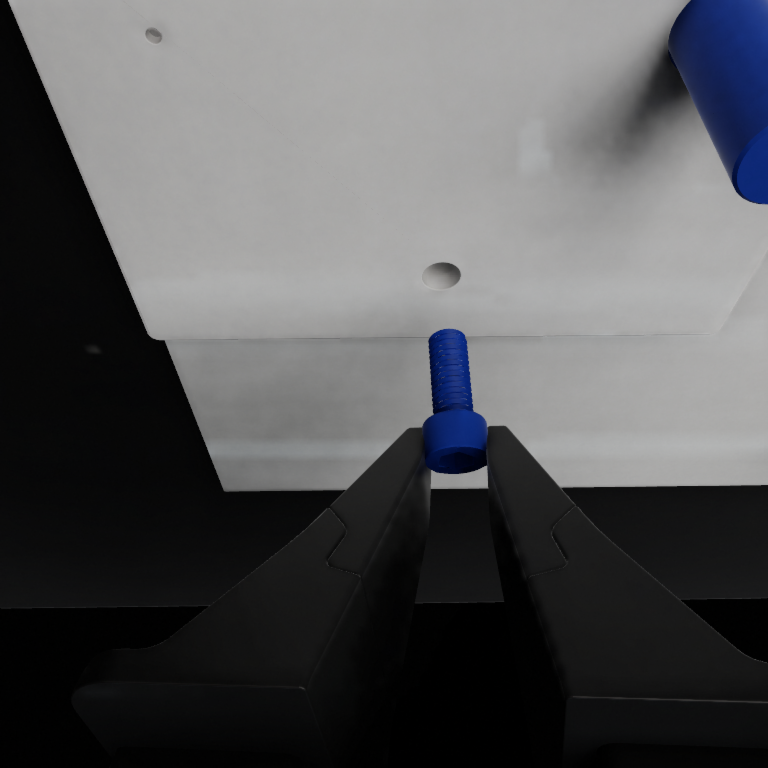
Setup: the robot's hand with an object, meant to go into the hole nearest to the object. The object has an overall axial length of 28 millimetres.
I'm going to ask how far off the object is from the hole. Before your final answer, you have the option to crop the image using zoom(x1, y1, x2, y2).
zoom(260, 130, 630, 500)
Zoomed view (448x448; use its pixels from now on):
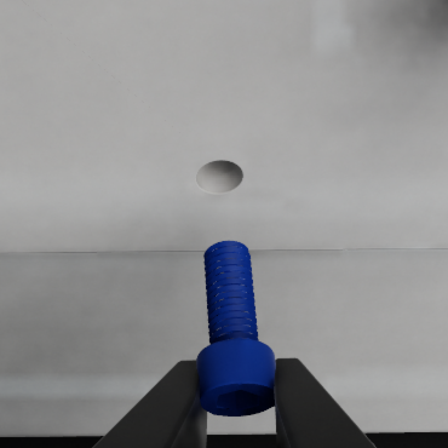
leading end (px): [226, 254]
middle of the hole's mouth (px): [219, 177]
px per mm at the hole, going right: 5.1
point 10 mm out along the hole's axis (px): [222, 215]
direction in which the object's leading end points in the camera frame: [-0.02, -0.85, 0.52]
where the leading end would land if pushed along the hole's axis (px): [218, 158]
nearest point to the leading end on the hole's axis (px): [227, 272]
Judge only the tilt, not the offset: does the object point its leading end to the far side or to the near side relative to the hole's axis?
near side
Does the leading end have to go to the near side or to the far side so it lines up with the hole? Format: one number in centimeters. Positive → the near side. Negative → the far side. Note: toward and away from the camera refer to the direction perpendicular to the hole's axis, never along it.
-0.53
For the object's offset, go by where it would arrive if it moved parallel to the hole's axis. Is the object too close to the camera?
Yes.
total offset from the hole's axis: 0.53 cm
